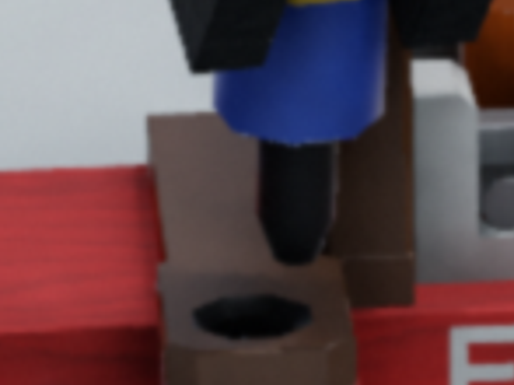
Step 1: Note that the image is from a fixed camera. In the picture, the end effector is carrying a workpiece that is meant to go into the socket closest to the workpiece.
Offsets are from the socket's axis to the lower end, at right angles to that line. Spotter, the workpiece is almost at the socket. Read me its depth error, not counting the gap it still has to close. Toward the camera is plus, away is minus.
-4.9 mm
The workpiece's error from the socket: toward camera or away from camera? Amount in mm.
Away from camera, 4.9 mm.
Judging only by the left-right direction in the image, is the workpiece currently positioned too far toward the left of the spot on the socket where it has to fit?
No
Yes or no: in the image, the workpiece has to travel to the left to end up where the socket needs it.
Yes
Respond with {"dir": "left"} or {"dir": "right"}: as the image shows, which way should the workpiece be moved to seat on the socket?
{"dir": "left"}
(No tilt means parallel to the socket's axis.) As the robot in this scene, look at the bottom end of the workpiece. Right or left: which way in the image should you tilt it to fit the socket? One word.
right
